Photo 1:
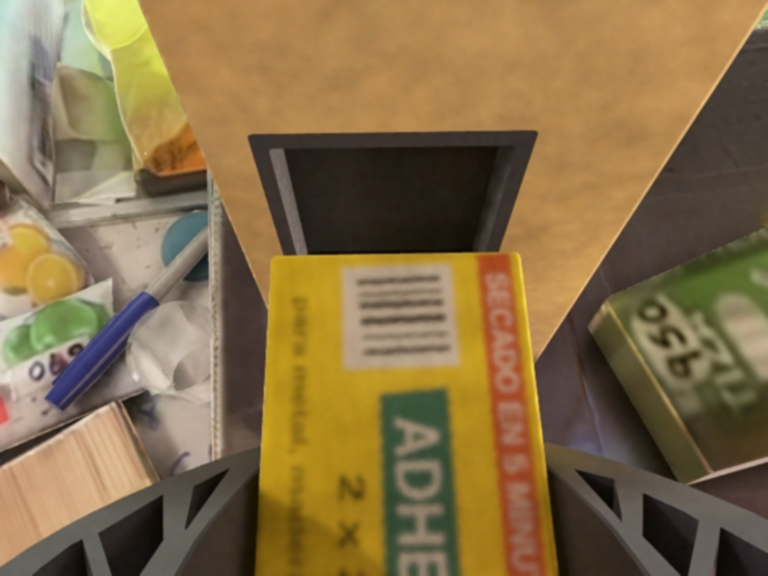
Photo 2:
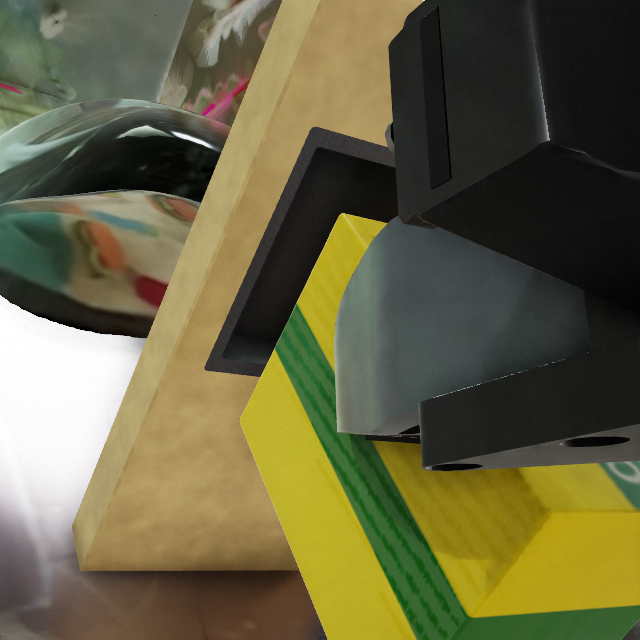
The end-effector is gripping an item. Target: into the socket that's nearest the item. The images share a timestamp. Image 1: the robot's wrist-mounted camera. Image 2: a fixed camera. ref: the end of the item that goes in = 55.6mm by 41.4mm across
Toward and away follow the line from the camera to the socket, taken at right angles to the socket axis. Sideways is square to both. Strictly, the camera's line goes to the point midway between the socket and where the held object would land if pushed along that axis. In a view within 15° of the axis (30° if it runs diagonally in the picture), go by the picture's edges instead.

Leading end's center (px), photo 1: (393, 312)
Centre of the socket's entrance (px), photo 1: (391, 230)
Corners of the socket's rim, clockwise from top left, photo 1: (268, 148), (516, 145), (475, 286), (305, 288)
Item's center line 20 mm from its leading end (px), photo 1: (398, 408)
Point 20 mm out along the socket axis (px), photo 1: (393, 319)
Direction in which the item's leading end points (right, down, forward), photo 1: [-0.04, -0.91, 0.41]
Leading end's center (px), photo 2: (365, 333)
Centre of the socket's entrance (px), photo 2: (346, 274)
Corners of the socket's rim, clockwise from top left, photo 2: (317, 145), (474, 189), (369, 377), (220, 358)
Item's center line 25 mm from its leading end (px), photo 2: (414, 410)
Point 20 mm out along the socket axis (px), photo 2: (379, 326)
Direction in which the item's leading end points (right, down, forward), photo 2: [-0.36, -0.61, 0.71]
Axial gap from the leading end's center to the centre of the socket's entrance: 16.6 mm
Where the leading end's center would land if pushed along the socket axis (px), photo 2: (338, 290)
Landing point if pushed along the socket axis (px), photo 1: (392, 240)
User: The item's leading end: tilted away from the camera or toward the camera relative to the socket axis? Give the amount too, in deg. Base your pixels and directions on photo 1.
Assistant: 1° toward
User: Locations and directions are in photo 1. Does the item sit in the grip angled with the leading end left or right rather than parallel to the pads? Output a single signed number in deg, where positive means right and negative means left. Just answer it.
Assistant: -1
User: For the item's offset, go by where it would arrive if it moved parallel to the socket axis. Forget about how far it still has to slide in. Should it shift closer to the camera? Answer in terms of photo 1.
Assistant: Yes
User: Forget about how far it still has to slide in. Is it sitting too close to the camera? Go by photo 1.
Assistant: No
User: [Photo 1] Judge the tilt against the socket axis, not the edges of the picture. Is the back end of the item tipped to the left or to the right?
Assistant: right
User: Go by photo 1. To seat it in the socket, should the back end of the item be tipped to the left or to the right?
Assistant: left
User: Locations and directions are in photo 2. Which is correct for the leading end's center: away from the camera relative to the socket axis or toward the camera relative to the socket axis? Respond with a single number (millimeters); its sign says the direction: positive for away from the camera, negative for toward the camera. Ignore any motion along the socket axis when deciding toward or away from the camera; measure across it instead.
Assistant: +3.0
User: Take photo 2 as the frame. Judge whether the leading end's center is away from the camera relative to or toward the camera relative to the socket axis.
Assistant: Away
